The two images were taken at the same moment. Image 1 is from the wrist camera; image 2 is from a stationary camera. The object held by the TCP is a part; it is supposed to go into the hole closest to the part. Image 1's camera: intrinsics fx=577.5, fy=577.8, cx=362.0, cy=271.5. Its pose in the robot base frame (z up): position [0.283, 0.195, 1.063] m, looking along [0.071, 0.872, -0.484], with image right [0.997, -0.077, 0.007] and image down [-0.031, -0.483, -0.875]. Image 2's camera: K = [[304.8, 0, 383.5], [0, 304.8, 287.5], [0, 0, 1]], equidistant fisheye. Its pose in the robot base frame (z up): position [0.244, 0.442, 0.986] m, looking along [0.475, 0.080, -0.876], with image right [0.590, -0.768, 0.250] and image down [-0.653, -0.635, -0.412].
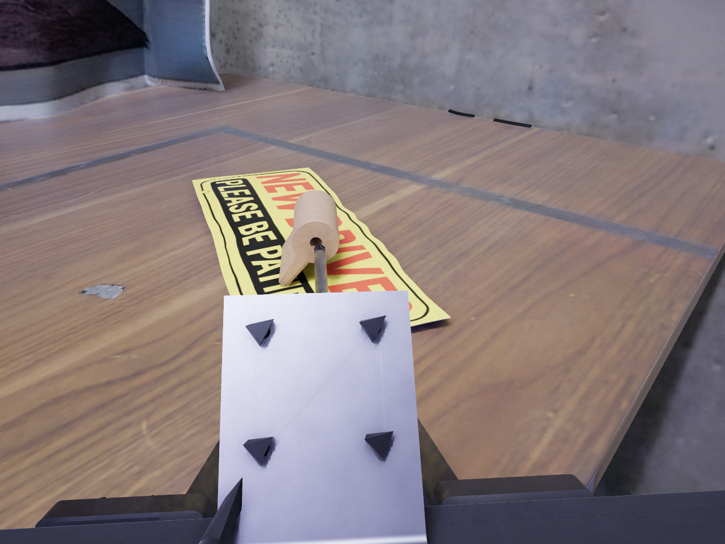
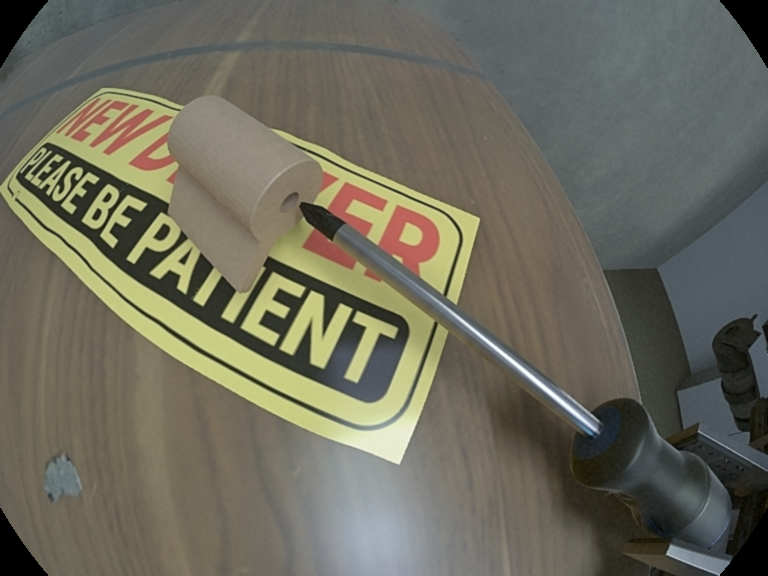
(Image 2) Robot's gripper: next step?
Tilt the part's tail end 2° toward the bottom of the picture and 3° to the far side, pivoting on its leading end. Shift the part 1.6 mm toward the bottom of the picture and 0.8 mm to the near side. Then push it straight in.
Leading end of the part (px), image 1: (319, 244)
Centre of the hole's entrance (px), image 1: (315, 242)
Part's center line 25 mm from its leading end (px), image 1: (320, 263)
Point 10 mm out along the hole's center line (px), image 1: (316, 250)
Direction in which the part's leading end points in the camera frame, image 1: [-0.08, -0.43, 0.90]
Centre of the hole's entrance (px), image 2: (289, 202)
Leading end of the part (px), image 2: (301, 204)
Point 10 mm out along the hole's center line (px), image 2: (316, 224)
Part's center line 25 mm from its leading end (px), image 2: (375, 259)
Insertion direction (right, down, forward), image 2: [-0.77, -0.64, 0.08]
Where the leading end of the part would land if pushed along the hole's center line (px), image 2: (294, 198)
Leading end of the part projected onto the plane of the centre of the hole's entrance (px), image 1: (319, 242)
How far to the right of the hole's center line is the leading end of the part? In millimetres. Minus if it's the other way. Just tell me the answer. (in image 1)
1.8
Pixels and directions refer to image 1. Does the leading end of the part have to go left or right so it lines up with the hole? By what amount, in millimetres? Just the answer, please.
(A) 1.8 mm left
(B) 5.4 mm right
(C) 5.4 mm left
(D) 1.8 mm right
A
